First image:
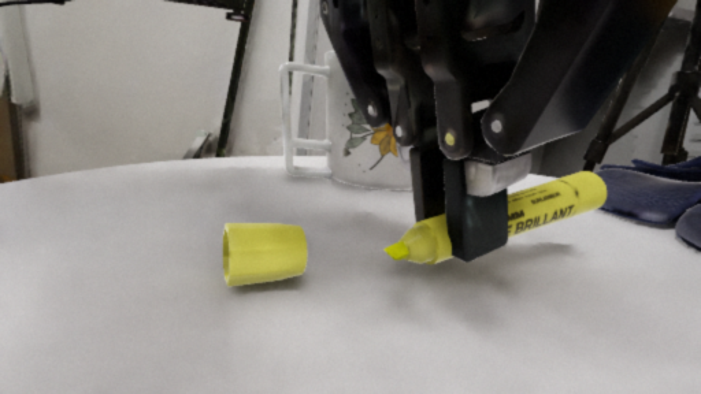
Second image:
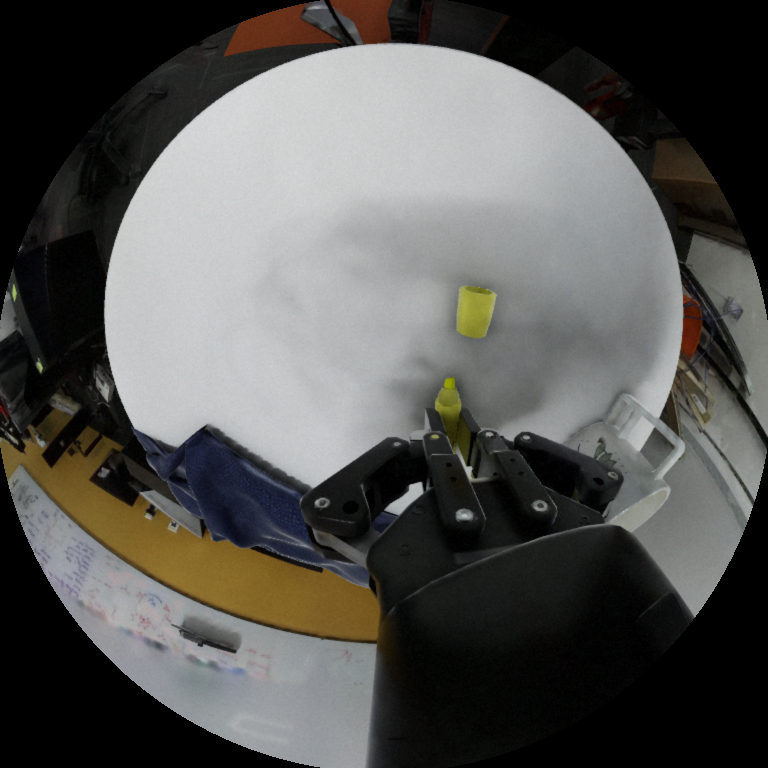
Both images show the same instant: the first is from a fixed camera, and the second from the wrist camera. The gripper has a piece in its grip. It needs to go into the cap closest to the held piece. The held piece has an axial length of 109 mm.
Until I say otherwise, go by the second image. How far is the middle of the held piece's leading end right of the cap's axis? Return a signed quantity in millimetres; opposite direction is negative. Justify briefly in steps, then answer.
Leading end at (450,376), cap at (471,331)
Gap along the axis ≈ 29.1 mm
Pushed straight in, it lands at (459,330)
Its miss has a component of 12.0 px left
Scale that way ≈ 1.85 px/mm
Offset = 12.0 / 1.85 = 6.5 mm
=> -6.5

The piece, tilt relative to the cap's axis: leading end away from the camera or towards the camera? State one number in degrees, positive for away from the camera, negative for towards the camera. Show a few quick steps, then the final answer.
Leading end at (450,376)
30 mm back along its center line: (447,420)
If it were straight, that would be at (442,415)
The difference has a component of 4.8 px towards the camera
At about 0.99 px/mm, that's 4.8 / 0.99 = 4.8 mm
Its tail end leans asin(4.8 / 30) = 9° that way, so its leading end points away from the camera
=> 9

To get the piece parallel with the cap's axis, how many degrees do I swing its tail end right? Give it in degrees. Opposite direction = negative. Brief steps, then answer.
Leading end at (450,376)
30 mm back along its center line: (447,420)
If it were straight, that would be at (442,415)
The difference has a component of 6.0 px right
At about 1.55 px/mm, that's 6.0 / 1.55 = 3.9 mm
Its tail end leans asin(3.9 / 30) = 7° that way, so its leading end points left
=> -7
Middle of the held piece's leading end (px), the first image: (386,253)
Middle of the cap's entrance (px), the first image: (299,249)
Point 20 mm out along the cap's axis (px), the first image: (354,246)
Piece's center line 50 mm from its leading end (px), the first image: (492,219)
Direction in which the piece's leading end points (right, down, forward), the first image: [-0.88, 0.21, -0.42]
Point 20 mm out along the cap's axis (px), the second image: (464,364)
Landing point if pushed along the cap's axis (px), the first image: (305,259)
